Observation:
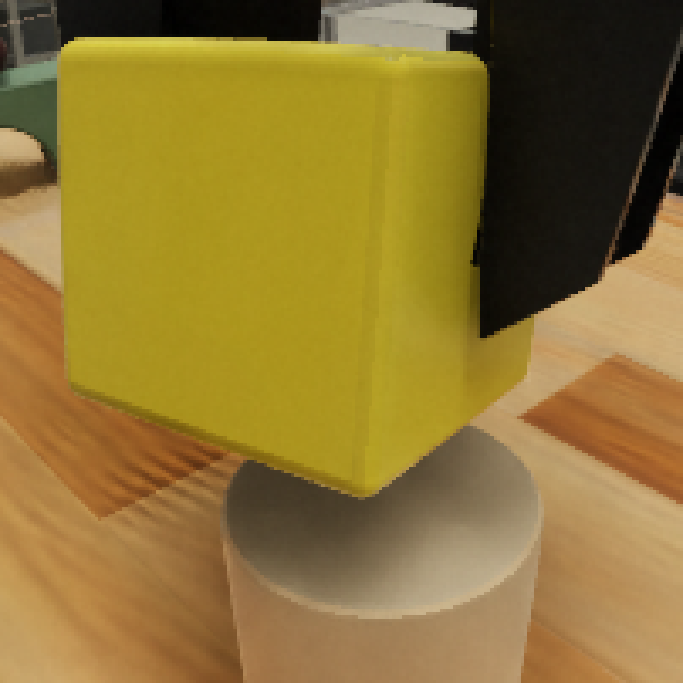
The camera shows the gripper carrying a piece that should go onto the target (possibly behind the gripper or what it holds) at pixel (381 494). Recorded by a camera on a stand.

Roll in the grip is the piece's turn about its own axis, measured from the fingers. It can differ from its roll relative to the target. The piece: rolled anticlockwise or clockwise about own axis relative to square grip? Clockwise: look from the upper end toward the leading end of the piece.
Clockwise

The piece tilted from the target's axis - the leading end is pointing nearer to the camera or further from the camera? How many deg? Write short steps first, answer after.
If it were straight, the piece would be seen about 57° from end-on
It's seen about 68° from end-on
Its upper end leans 68 - 57 = 11° further from the camera, so its leading end points nearer to the camera
Final answer: 11° nearer

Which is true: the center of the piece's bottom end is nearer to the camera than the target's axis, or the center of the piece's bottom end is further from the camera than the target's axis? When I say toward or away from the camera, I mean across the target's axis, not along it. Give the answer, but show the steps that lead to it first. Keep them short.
Leading end at (308, 389), target at (381, 494)
Gap along the axis ≈ 9.4 mm
Pushed straight on, it lands at (314, 477)
Its miss has a component of 20.7 px further from the camera
Scale that way ≈ 7.0 px/mm
Offset = 20.7 / 7.0 = 3.0 mm
Final answer: Further

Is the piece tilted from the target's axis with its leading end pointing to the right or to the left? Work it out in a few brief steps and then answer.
Leading end at (308, 389)
20 mm back along its center line: (320, 153)
If it were straight, that would be at (292, 164)
The difference has a component of 27.3 px to the right
At about 13.04 px/mm, that's 27.3 / 13.04 = 2.1 mm
Its upper end leans asin(2.1 / 20) = 6° that way, so its leading end points to the left
Final answer: Left
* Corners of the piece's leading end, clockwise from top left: (60, 397), (272, 315), (530, 382), (366, 510)
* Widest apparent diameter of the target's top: 325 px
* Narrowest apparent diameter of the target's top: 208 px
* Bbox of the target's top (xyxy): [220, 404, 544, 613]
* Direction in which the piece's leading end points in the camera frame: [-0.04, 0.93, 0.36]
